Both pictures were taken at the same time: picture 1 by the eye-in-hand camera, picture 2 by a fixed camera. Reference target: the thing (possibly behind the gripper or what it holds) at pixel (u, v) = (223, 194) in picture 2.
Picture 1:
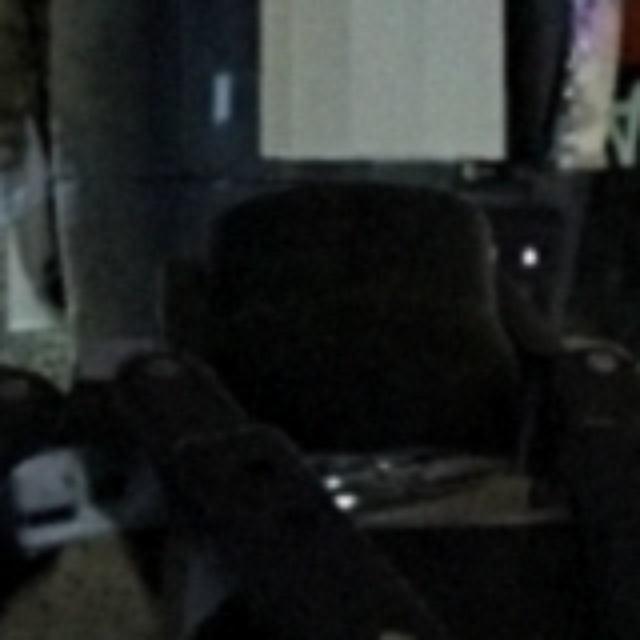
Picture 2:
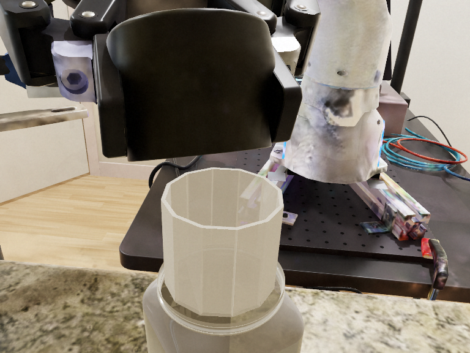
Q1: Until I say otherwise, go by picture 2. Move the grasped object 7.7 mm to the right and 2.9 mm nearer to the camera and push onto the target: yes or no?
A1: No. Swing the grasped object's back end 6.9° to the right and 23.7° nearer to the camera, pivoting on its leading end. Then make that move, and guide it straight on.
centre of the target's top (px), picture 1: (381, 157)
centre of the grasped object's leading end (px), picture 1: (347, 237)
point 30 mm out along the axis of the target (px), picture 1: (377, 334)
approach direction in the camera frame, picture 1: [0.02, -1.00, 0.03]
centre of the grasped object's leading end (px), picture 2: (200, 154)
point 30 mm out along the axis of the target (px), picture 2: (225, 109)
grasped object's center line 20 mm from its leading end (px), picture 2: (194, 93)
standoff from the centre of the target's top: 13.4 mm
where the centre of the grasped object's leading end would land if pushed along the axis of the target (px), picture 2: (200, 190)
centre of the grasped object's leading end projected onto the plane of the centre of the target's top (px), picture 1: (348, 155)
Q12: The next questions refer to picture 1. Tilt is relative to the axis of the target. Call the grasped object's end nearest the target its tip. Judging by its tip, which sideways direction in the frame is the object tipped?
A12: Left
